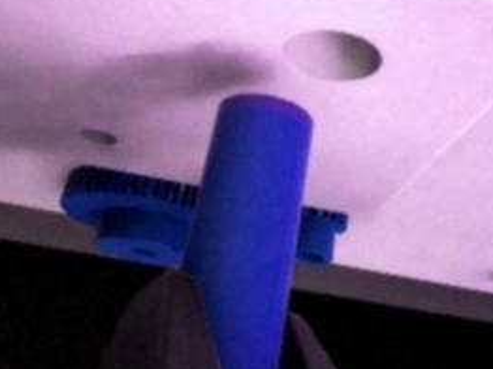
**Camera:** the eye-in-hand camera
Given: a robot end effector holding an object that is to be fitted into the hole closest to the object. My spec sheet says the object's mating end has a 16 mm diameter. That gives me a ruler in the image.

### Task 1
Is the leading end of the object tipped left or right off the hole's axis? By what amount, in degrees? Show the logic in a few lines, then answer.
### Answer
Leading end at (266, 114)
30 mm back along its center line: (228, 306)
If it were straight, that would be at (235, 307)
The difference has a component of 7.2 px left
At about 7.08 px/mm, that's 7.2 / 7.08 = 1.0 mm
Its back end leans asin(1.0 / 30) = 2° that way, so its leading end points right
Answer: Right, 2°
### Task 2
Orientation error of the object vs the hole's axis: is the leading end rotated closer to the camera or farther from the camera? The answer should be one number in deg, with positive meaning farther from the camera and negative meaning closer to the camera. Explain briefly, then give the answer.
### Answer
If it were straight, the object would be seen about 65° from end-on
It's seen about 66° from end-on
Its back end leans 66 - 65 = 1° farther from the camera, so its leading end points closer to the camera
Answer: -1
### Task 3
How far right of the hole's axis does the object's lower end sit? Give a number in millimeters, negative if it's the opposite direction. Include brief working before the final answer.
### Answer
Leading end at (266, 114), hole at (331, 58)
Gap along the axis ≈ 10.9 mm
Pushed straight in, it lands at (275, 57)
Its miss has a component of 55.5 px left
Scale that way ≈ 5.86 px/mm
Offset = 55.5 / 5.86 = 9.5 mm
Answer: -9.5
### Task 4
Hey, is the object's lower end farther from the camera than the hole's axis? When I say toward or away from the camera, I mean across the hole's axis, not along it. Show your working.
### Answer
Leading end at (266, 114), hole at (331, 58)
Gap along the axis ≈ 10.9 mm
Pushed straight in, it lands at (275, 57)
Its miss has a component of 7.0 px farther from the camera
Scale that way ≈ 2.91 px/mm
Offset = 7.0 / 2.91 = 2.4 mm
Answer: Yes
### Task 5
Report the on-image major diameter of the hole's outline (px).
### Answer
100 px
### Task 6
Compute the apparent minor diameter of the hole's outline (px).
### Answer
50 px
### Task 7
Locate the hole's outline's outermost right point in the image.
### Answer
(381, 64)
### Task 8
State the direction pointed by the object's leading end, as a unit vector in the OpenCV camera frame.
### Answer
[0.18, -0.84, 0.52]
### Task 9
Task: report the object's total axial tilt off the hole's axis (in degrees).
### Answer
2°
